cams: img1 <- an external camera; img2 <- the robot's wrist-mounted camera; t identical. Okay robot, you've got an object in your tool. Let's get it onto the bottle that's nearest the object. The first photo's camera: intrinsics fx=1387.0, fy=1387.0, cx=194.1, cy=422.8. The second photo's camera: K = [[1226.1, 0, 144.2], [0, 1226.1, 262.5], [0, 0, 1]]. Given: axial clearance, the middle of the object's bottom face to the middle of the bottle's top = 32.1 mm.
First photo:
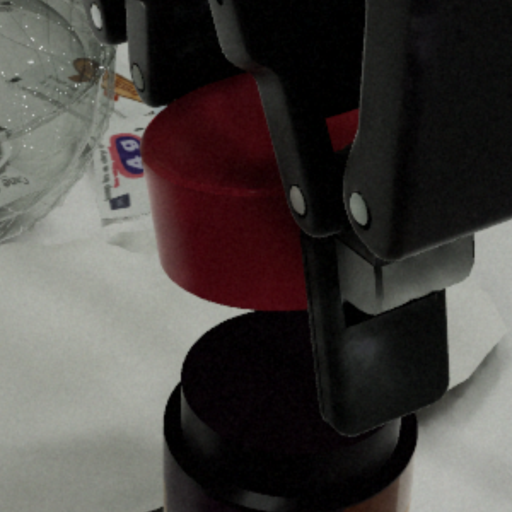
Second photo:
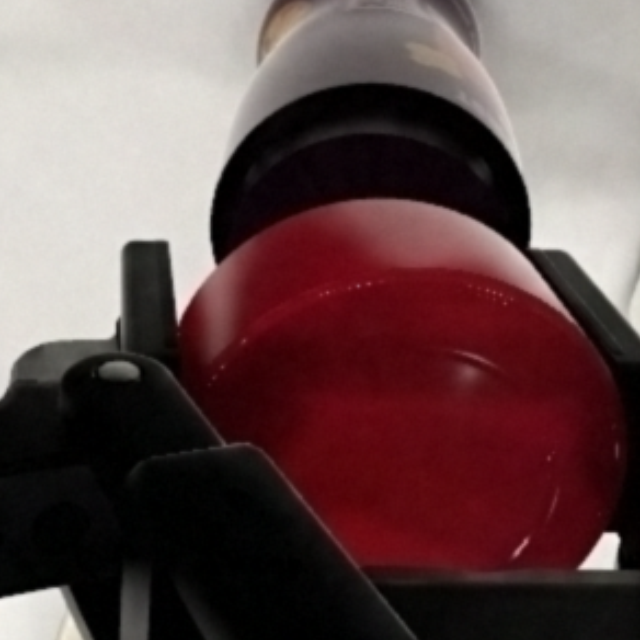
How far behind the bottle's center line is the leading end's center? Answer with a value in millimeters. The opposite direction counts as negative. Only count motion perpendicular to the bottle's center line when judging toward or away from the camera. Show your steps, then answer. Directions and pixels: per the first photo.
The first photo: leading end at (301, 236), bottle at (292, 376)
The second photo: leading end at (364, 384), bottle at (366, 267)
Let g be the gap along the axis, d the offset away from the first photo's camera, and s the offset to the right in the first photo
s ≈ 0.3 mm
In the first photo it looks 24.2 mm out along the axis: 0.76 g + 0.65 d = 24.2
In the second photo it looks -0.3 mm across the axis (right is positive): 0.82 d - 0.58 s = -0.3
Solving: g = 32.0 mm, d = -0.2 mm
=> -0.2

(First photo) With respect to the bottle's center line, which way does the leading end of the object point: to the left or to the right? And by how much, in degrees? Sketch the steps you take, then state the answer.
Leading end at (301, 236)
10 mm back along its center line: (296, 183)
If it were straight, that would be at (304, 186)
The difference has a component of 8.4 px to the left
At about 5.99 px/mm, that's 8.4 / 5.99 = 1.4 mm
Its tail end leans asin(1.4 / 10) = 8° that way, so its leading end points to the right
=> Right, 8 degrees

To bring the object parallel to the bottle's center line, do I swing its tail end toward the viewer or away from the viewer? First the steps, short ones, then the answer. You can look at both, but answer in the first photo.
If it were straight, the object would be seen about 55° from end-on
It's seen about 62° from end-on
Its tail end leans 62 - 55 = 7° away from the viewer, so its leading end points toward the viewer
=> Toward
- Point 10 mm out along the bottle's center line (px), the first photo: (294, 335)
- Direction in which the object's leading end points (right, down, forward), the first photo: [0.14, 0.81, 0.58]
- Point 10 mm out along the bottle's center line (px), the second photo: (366, 299)
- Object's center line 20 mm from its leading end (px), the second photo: (396, 474)
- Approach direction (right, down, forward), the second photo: [0.16, -0.45, 0.88]
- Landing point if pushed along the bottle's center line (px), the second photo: (364, 267)
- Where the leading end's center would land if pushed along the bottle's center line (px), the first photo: (293, 377)

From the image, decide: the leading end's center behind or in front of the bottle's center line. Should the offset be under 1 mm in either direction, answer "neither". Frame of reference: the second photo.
neither
